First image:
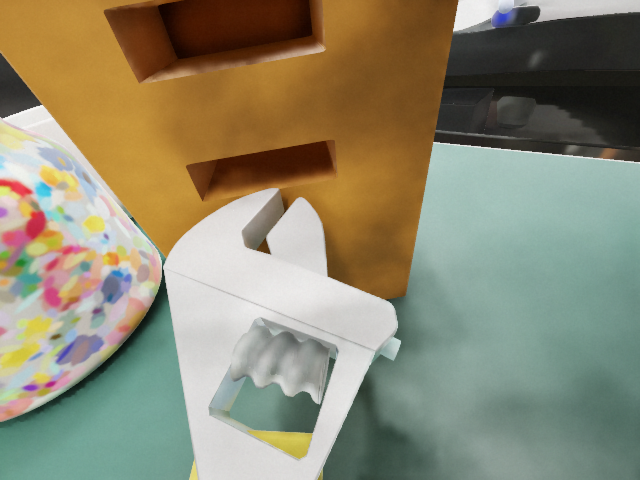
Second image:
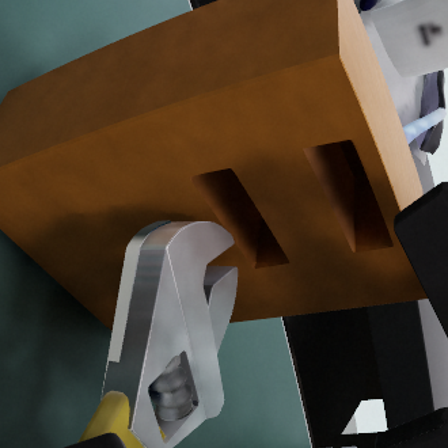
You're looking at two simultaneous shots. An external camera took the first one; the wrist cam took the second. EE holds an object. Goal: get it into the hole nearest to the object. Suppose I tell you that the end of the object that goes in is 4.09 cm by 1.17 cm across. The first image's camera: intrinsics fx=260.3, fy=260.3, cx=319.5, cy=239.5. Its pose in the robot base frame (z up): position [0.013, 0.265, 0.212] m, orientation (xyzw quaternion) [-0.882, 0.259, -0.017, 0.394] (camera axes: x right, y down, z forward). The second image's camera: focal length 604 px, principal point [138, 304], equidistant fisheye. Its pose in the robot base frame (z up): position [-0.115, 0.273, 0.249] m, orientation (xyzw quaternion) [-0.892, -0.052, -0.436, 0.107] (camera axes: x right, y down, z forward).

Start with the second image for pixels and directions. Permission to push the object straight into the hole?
No. Swing the object's back end 13° right and 3° away from the camera, pivoting on its leading end. Roll it 4° counterclockwise, as seen from its back end. Shift the object 6.6 mm right and 4.4 mm towards the camera. Then guide it straight in.
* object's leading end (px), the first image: [272, 199]
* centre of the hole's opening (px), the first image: [265, 172]
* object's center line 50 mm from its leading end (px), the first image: [234, 390]
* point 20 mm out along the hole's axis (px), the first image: [262, 215]
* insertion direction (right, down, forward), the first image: [-0.12, -0.68, 0.72]
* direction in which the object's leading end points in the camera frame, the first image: [0.03, -0.80, 0.60]
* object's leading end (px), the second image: [217, 234]
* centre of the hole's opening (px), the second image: [243, 222]
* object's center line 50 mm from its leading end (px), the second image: [139, 377]
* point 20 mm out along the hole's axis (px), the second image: [233, 281]
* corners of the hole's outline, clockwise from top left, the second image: [188, 177], [230, 166], [290, 263], [253, 269]
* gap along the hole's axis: 2.3 mm
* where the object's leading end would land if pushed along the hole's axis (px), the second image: [218, 228]
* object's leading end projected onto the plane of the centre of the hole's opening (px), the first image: [272, 195]

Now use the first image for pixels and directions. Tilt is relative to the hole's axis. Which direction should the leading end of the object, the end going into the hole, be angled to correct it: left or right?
left

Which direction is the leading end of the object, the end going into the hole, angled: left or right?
right
